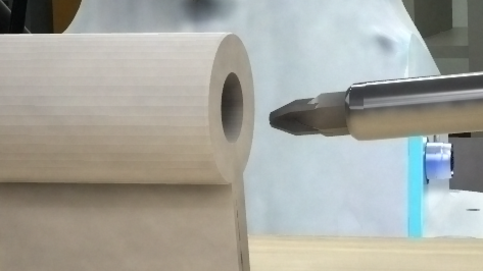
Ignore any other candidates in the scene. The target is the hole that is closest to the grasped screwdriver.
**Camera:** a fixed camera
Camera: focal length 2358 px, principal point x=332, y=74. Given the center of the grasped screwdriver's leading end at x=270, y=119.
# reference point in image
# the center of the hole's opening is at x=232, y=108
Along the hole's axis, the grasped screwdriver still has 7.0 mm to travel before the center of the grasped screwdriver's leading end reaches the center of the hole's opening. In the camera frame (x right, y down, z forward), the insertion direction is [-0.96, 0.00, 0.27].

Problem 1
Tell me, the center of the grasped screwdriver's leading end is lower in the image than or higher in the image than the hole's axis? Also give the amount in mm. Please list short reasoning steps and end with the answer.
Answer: Leading end at x=270, y=119, hole at x=232, y=108
Gap along the axis ≈ 7.0 mm
Pushed straight in, it lands at x=232, y=119
Its miss has a component of 11.5 px down in the image
Scale that way ≈ 5.78 px/mm
Offset = 11.5 / 5.78 = 2.0 mm
=> Lower, 2.0 mm
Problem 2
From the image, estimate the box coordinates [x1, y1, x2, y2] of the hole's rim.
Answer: [221, 72, 243, 144]
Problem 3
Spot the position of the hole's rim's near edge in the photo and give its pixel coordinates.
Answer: x=220, y=108
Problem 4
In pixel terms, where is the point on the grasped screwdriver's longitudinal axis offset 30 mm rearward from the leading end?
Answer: x=441, y=105
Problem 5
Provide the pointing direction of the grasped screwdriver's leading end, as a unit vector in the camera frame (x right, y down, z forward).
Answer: [-0.96, 0.09, 0.25]
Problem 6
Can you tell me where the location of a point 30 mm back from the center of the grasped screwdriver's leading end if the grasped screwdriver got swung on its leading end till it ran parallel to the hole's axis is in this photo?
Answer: x=441, y=120
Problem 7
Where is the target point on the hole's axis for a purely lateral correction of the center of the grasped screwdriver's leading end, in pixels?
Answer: x=270, y=108
